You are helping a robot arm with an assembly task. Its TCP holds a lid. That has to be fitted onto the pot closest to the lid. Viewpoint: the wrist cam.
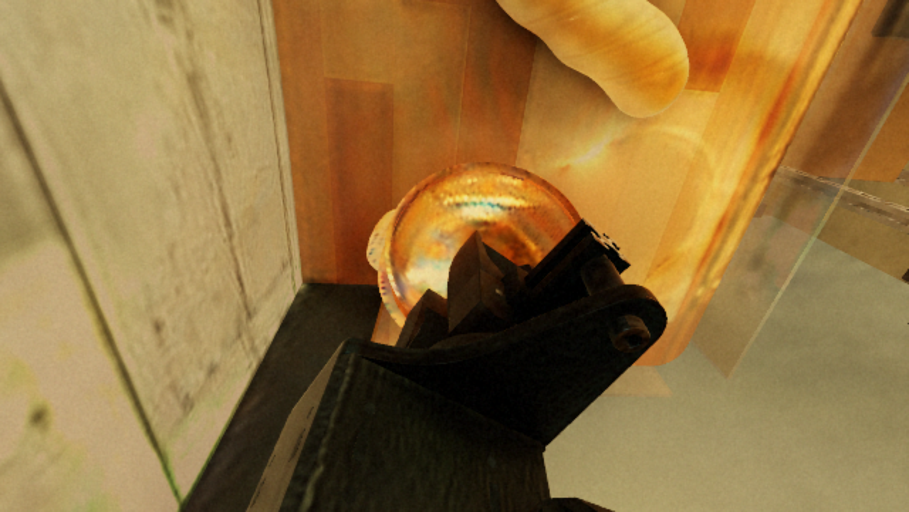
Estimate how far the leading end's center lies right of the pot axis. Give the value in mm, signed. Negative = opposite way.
+4.4
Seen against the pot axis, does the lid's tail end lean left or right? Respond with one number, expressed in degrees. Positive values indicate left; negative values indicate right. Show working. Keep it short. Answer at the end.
Leading end at [483, 265]
10 mm back along its center line: [481, 276]
If it were straight, that would be at [487, 278]
The difference has a component of 5.5 px left
At about 2.59 px/mm, that's 5.5 / 2.59 = 2.1 mm
Its tail end leans asin(2.1 / 10) = 12° that way, so its leading end points right
So: +12
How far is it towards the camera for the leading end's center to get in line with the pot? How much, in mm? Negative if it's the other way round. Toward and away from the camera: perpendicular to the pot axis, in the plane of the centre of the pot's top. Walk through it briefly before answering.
Leading end at [483, 265], pot at [476, 279]
Gap along the axis ≈ 13.4 mm
Pushed straight on, it lands at [479, 249]
Its miss has a component of 28.4 px closer to the camera
Scale that way ≈ 1.9 px/mm
Offset = 28.4 / 1.9 = 14.9 mm
So: -14.9
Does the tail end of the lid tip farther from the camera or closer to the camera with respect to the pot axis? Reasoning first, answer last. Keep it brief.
Leading end at [483, 265]
10 mm back along its center line: [481, 276]
If it were straight, that would be at [487, 278]
The difference has a component of 2.6 px closer to the camera
At about 2.16 px/mm, that's 2.6 / 2.16 = 1.2 mm
Its tail end leans asin(1.2 / 10) = 7° that way, so its leading end points farther from the camera
So: closer
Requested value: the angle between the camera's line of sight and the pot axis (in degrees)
34
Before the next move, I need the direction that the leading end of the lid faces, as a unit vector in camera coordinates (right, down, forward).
[0.17, -0.42, 0.89]
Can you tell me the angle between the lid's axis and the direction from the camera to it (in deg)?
27
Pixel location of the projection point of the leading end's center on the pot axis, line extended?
[480, 296]
